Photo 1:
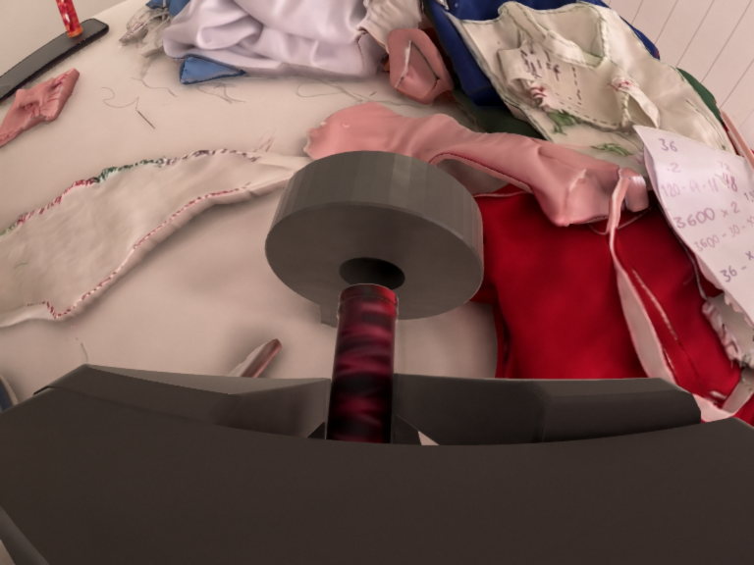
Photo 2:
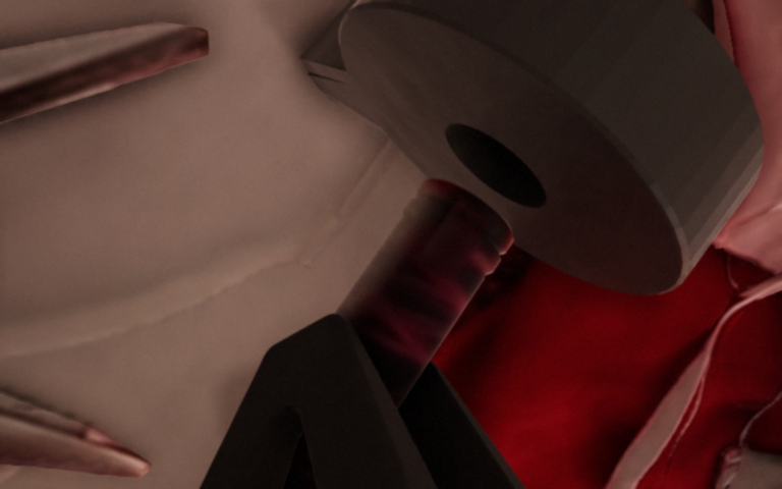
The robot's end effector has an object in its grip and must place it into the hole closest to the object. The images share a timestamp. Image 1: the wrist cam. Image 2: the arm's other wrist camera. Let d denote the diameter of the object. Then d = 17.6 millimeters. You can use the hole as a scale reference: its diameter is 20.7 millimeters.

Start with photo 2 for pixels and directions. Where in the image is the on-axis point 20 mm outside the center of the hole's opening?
[419, 259]
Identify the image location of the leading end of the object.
[470, 206]
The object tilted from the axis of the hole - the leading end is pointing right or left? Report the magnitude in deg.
left, 4.5°
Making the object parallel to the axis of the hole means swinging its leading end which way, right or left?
right
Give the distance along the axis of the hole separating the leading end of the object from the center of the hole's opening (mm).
8.2 mm
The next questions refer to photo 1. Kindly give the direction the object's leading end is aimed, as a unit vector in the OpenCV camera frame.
[0.06, -0.86, 0.51]
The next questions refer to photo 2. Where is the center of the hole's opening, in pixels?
[494, 167]
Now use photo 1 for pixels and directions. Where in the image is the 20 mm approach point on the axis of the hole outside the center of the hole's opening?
[362, 335]
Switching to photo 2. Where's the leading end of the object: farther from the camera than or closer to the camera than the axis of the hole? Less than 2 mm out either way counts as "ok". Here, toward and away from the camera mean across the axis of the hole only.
ok
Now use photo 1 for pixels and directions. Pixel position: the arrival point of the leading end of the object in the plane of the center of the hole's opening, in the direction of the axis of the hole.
[372, 273]
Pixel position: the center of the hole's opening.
[371, 275]
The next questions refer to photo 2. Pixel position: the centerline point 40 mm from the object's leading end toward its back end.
[328, 414]
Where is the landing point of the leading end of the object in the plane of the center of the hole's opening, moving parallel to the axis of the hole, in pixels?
[501, 169]
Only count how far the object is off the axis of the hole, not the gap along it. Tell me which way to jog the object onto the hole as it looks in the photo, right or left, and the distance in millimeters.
Left, 1.1 millimeters
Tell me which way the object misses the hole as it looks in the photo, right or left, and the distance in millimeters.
Right, 1.1 millimeters
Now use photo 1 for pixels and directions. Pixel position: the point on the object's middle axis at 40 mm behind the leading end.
[358, 432]
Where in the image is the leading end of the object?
[368, 296]
